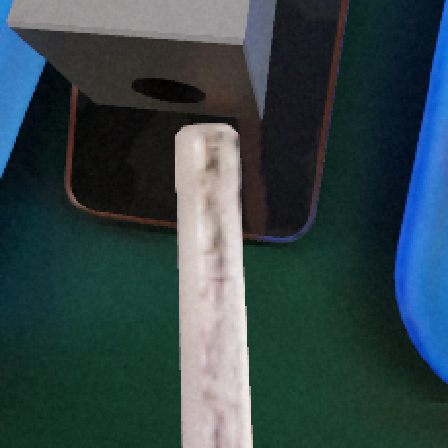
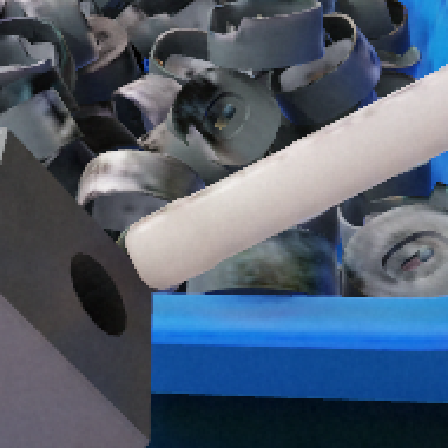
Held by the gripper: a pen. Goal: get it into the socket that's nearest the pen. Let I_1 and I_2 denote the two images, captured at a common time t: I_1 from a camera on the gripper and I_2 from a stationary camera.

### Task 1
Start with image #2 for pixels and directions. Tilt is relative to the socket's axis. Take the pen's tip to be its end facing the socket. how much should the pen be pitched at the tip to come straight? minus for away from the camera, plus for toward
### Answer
-12°
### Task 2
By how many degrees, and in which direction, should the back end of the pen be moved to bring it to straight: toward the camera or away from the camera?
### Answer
12°, toward the camera
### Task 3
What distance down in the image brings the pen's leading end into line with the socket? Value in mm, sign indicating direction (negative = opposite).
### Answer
1.1
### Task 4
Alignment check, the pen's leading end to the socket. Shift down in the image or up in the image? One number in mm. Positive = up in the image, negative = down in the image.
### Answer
-1.1
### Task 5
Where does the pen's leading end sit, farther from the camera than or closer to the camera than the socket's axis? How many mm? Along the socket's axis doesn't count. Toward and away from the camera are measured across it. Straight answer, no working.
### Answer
Farther, 6.2 mm
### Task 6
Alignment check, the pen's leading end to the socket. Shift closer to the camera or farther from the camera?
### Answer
Closer
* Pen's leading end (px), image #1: (206, 126)
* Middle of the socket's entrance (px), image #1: (168, 91)
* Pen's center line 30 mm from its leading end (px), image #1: (213, 360)
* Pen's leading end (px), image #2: (138, 262)
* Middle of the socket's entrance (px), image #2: (98, 294)
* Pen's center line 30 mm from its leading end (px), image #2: (361, 150)
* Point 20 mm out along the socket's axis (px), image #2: (238, 217)
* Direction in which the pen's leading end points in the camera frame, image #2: [-0.85, 0.46, 0.23]
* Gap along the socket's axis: 3.9 mm
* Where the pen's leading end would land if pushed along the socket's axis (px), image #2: (112, 275)
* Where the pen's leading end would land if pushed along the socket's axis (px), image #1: (210, 100)
